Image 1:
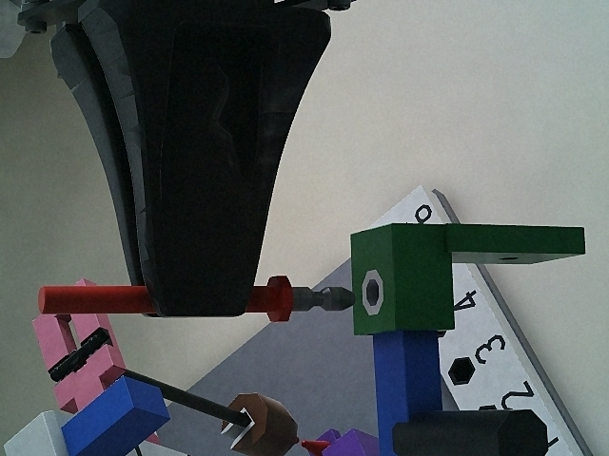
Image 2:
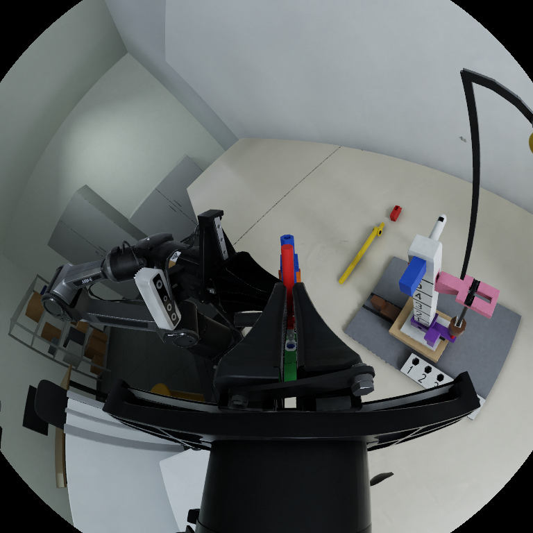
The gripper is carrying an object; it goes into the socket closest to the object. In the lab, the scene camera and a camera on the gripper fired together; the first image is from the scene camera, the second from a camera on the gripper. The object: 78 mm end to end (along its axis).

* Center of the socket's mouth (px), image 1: (372, 292)
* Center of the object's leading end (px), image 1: (353, 298)
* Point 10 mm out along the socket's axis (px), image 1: (336, 292)
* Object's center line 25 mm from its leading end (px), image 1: (259, 299)
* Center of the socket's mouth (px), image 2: (290, 345)
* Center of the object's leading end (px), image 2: (290, 339)
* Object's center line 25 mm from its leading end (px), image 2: (290, 317)
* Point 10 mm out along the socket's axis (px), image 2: (290, 337)
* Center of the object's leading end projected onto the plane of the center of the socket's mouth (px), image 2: (291, 343)
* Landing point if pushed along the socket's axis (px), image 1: (372, 298)

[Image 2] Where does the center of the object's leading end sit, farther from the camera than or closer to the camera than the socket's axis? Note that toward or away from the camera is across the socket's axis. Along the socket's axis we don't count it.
Farther

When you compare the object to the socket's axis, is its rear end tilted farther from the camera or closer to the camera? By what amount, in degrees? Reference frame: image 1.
0.8° farther
